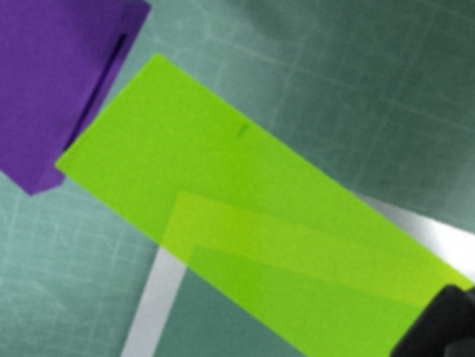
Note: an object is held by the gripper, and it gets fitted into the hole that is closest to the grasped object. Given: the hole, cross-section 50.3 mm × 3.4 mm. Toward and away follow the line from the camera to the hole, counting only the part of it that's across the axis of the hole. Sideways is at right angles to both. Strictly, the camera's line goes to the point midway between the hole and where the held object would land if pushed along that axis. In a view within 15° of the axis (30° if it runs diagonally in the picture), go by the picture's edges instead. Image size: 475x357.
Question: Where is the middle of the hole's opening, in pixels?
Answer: (94, 94)

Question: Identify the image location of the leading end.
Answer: (108, 107)

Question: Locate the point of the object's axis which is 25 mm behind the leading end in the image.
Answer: (166, 150)

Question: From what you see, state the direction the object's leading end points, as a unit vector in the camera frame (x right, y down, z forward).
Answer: [-0.81, -0.58, 0.06]

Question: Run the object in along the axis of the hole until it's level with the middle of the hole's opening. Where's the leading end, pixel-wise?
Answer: (93, 95)

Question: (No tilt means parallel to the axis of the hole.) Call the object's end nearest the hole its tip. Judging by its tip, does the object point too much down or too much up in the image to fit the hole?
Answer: down

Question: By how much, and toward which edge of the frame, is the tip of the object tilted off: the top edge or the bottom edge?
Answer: 3° toward the bottom edge

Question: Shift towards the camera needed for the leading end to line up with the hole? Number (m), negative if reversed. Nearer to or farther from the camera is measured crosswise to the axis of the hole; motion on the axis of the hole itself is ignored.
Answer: 0.000

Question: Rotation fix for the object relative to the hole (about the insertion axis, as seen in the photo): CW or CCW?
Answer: CCW

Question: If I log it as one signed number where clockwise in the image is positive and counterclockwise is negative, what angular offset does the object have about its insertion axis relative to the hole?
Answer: 34°

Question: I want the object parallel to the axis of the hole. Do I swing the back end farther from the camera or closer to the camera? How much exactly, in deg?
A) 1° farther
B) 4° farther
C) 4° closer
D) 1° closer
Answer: C

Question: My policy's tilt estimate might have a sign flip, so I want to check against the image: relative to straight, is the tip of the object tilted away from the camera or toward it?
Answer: The tip is tilted toward the camera.
